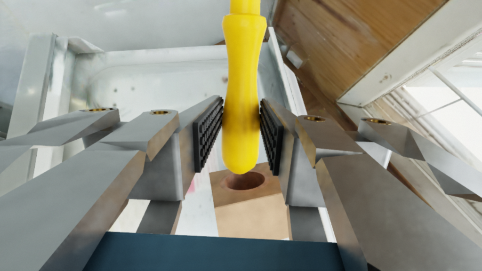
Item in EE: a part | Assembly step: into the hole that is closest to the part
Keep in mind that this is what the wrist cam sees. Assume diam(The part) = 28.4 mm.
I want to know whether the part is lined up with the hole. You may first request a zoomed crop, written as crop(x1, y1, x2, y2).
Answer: crop(130, 20, 320, 210)
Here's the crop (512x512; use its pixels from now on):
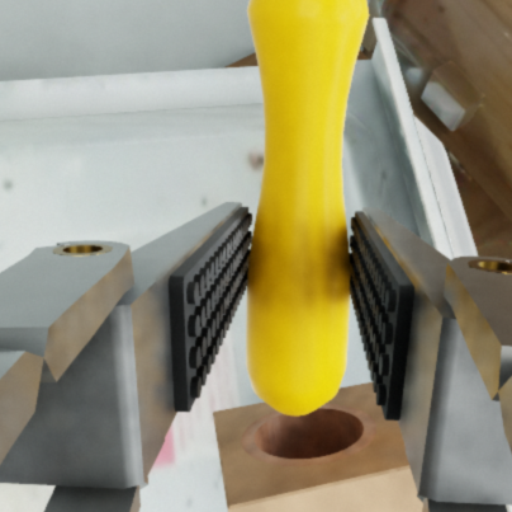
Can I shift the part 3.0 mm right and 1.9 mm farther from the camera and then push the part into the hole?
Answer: Not yet. Swing the part's back end 6° left and 15° farther from the camera, pivoting on its leading end. Then make that move, and slide it straight in.
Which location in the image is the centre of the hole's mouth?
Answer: (308, 431)
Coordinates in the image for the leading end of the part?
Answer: (295, 400)
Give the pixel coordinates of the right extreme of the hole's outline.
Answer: (363, 424)
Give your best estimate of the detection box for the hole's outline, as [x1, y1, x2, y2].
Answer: [254, 408, 363, 458]
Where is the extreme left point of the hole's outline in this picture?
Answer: (254, 437)
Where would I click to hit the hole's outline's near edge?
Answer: (312, 458)
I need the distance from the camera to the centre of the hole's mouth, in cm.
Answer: 15.8 cm
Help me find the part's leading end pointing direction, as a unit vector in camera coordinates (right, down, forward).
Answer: [-0.02, 0.89, 0.46]
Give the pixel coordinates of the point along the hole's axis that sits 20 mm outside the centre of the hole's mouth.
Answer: (301, 368)
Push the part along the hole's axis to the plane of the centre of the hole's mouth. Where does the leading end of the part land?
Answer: (299, 435)
